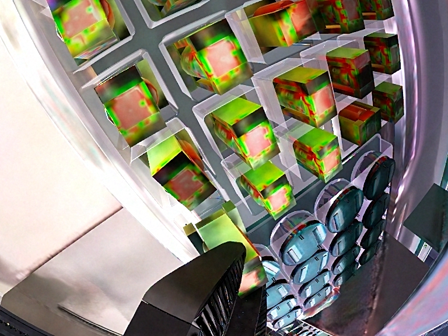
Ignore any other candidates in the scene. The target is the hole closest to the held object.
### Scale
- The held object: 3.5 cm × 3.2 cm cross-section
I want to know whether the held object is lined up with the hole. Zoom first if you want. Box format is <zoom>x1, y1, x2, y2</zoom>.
<zoom>120, 160, 280, 320</zoom>
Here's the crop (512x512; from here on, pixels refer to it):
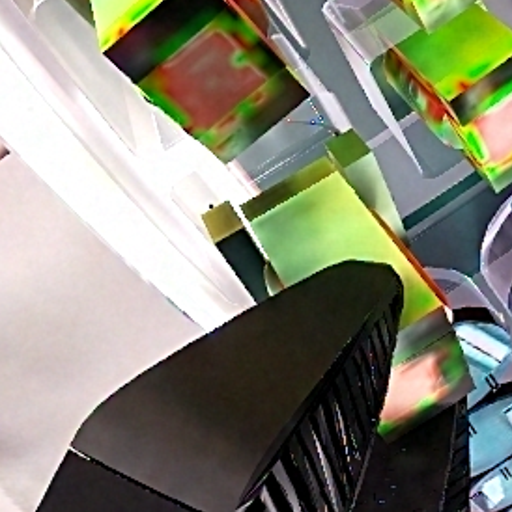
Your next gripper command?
Swing the held object's rear end 3.3° to the left, pivoting on its leading end. Roll it 5.3° anticlockwise, as seen from its rear end. Then push it straight in.
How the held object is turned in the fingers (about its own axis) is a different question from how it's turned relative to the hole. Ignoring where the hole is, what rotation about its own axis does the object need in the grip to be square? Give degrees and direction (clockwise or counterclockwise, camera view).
5.8° counterclockwise
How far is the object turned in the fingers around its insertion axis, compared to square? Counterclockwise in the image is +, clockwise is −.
-5.8°
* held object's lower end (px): [294, 207]
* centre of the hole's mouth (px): [289, 197]
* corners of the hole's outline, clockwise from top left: [164, 189], [330, 86], [397, 202], [254, 290]
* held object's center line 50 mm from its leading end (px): [407, 373]
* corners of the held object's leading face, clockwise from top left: [207, 205], [337, 130], [371, 207], [255, 276]
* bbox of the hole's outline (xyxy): [164, 86, 397, 290]
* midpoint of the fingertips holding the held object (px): [410, 309]
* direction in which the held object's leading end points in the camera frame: [-0.42, -0.40, 0.82]
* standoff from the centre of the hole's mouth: 3.4 mm
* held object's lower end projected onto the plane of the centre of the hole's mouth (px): [289, 197]
